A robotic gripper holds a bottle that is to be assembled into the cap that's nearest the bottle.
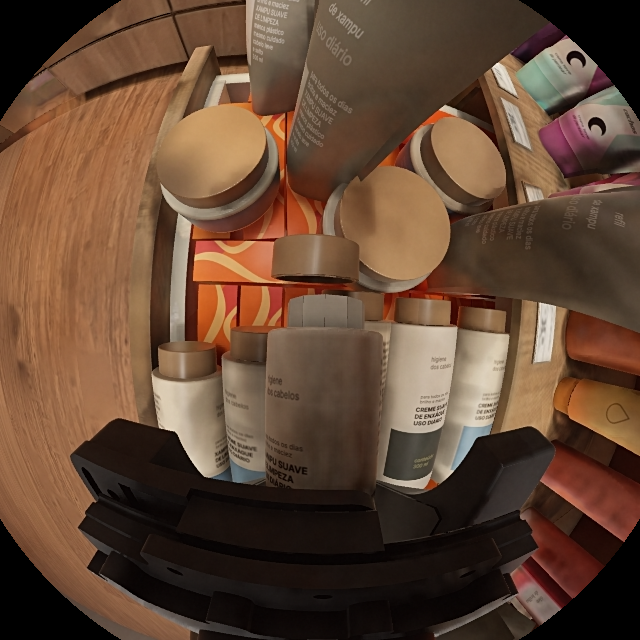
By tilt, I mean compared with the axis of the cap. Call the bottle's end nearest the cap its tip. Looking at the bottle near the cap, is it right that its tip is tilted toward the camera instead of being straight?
No
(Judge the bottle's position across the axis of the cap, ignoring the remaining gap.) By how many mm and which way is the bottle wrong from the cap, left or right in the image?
6.4 mm right
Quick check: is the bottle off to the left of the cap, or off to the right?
It's off to the right.
